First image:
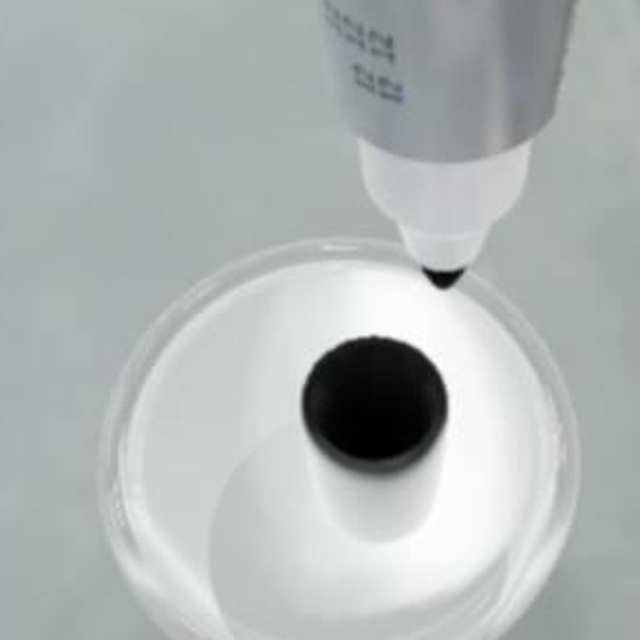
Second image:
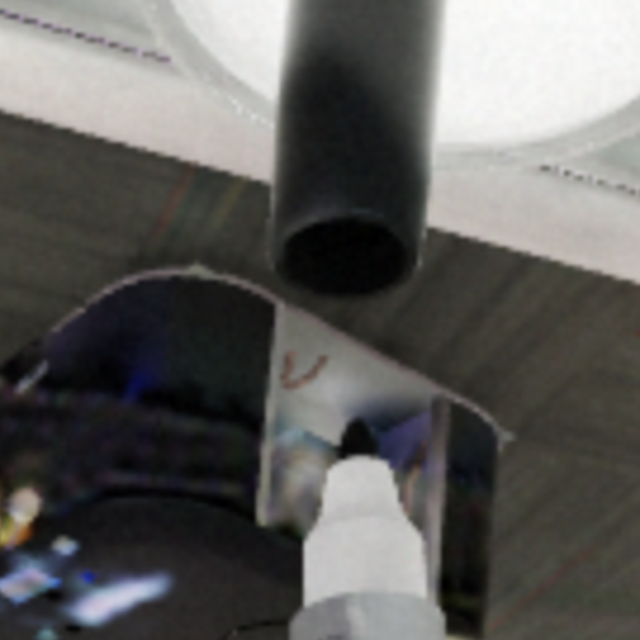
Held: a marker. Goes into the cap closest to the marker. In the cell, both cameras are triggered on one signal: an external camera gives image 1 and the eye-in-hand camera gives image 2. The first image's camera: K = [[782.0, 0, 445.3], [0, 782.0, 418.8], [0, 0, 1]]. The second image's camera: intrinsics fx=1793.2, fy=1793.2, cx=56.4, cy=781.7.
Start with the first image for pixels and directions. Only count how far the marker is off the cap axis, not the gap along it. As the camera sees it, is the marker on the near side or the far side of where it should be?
the far side

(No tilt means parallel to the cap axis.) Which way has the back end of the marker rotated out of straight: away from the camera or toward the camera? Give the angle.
Away from the camera, 5.4°

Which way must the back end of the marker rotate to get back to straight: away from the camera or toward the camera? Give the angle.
Toward the camera, 5.4°

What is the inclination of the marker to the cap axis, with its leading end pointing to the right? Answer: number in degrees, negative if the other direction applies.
3.8

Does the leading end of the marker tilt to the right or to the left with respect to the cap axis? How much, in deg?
3.8° right

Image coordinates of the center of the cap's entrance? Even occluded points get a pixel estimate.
[374, 400]

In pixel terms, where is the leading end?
[443, 284]

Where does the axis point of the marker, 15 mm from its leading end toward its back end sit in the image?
[444, 171]

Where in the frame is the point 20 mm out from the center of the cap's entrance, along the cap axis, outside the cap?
[371, 316]

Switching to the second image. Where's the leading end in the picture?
[355, 420]

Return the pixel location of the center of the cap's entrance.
[344, 258]

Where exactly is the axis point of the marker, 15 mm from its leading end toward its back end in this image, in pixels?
[362, 544]

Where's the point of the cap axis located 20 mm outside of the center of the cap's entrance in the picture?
[329, 423]

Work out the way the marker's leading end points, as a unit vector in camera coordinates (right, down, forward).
[0.01, -0.94, 0.34]

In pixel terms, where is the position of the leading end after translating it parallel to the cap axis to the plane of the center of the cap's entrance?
[364, 308]

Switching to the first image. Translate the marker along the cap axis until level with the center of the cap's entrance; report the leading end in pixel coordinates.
[434, 346]

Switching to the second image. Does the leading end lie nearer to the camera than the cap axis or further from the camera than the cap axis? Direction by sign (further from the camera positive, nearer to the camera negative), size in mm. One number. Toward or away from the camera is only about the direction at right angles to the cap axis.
8.8
